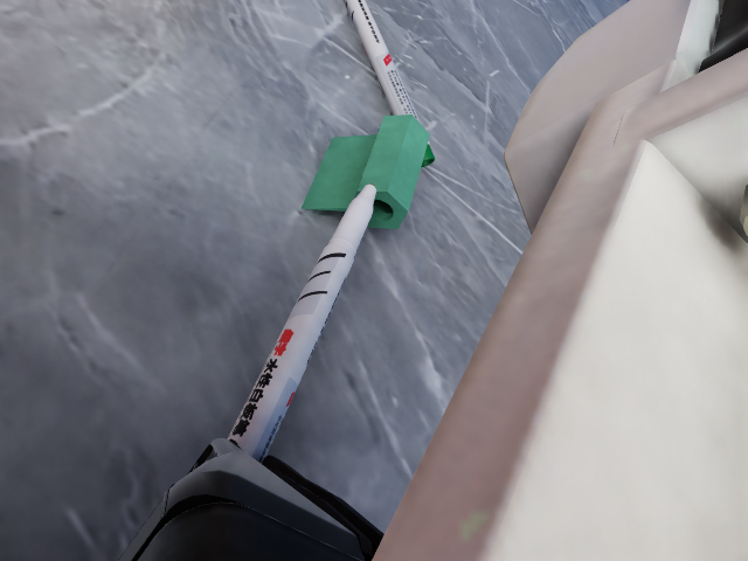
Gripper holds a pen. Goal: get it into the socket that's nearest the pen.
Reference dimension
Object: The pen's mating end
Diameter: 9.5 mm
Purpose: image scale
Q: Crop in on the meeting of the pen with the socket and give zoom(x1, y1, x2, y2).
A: zoom(280, 120, 460, 300)
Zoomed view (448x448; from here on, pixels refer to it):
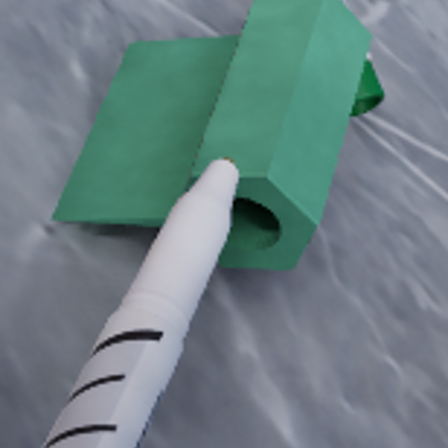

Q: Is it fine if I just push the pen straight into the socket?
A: No. Tilt the pen's back end 5 degrees right, pivoting on its leading end. Shift the pen 5 mm right and 13 mm to the far side. Then slide it straight in.
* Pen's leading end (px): [229, 159]
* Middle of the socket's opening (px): [243, 224]
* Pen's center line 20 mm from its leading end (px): [180, 263]
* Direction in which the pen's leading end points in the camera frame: [0.32, -0.77, 0.55]
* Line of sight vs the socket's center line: 50 degrees

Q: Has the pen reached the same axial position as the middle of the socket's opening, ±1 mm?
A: Yes
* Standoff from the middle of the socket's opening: 0 mm
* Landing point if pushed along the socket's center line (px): [230, 157]
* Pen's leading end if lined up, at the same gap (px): [242, 226]
